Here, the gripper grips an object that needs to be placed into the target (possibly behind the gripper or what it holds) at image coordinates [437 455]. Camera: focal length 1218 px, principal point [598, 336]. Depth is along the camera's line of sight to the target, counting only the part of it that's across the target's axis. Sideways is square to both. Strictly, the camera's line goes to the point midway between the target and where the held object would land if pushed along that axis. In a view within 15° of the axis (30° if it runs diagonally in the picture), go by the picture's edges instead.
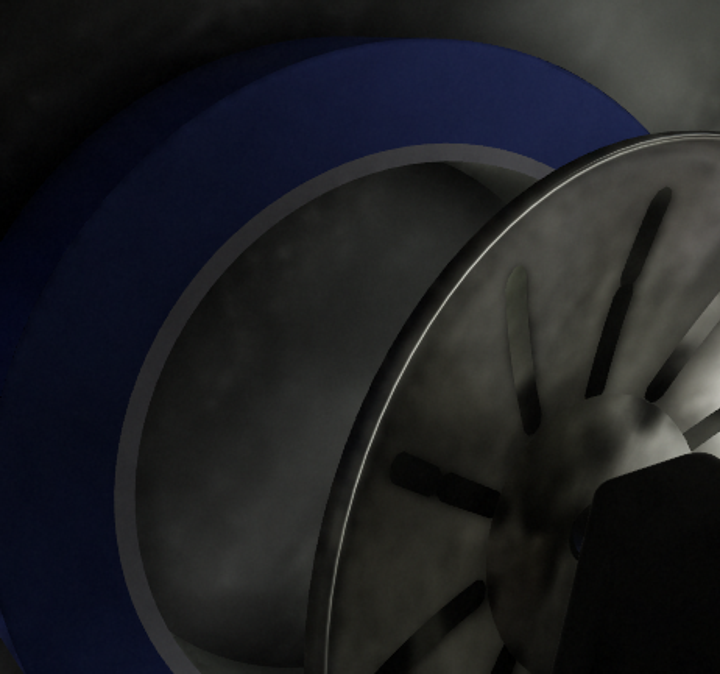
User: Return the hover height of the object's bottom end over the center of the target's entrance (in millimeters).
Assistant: 36.6 mm

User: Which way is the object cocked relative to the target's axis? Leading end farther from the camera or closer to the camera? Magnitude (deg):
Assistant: closer, 2 degrees

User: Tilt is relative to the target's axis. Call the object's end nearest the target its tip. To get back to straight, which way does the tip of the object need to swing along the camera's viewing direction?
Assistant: Away from the camera

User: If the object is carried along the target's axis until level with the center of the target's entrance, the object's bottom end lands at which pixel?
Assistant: [416, 439]

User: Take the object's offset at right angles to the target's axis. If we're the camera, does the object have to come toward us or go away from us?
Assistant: away from us

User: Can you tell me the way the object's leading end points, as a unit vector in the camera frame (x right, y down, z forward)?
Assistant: [-0.68, -0.11, 0.72]
